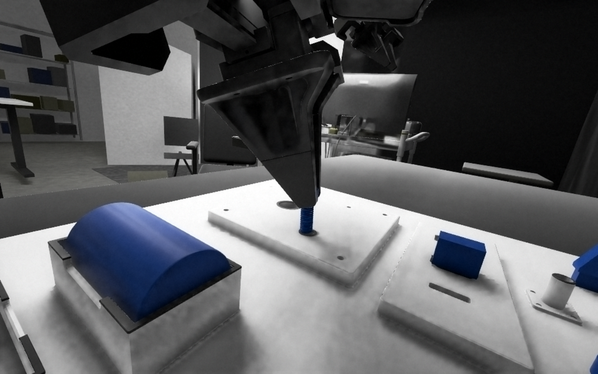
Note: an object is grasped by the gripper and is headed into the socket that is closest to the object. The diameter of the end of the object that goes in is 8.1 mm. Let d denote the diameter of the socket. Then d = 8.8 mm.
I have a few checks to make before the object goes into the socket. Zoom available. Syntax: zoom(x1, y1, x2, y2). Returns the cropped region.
zoom(270, 170, 370, 270)
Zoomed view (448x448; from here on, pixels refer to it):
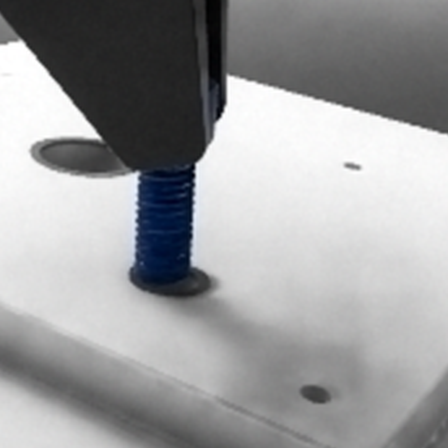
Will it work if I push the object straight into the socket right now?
Not yet. Tilt the object's back end 5° right, pivoting on its leading end. Move the object 1.0 mm right and 0.7 mm away from the camera. Then push it straight in.
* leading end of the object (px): [162, 272]
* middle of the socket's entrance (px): [168, 277]
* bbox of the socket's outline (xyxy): [138, 263, 199, 292]
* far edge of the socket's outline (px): [170, 264]
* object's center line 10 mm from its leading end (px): [165, 207]
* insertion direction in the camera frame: [-0.11, 0.96, 0.26]
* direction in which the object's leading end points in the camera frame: [-0.03, 0.96, 0.27]
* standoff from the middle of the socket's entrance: 0.9 mm
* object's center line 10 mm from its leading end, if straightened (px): [170, 207]
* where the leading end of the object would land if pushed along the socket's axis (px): [161, 278]
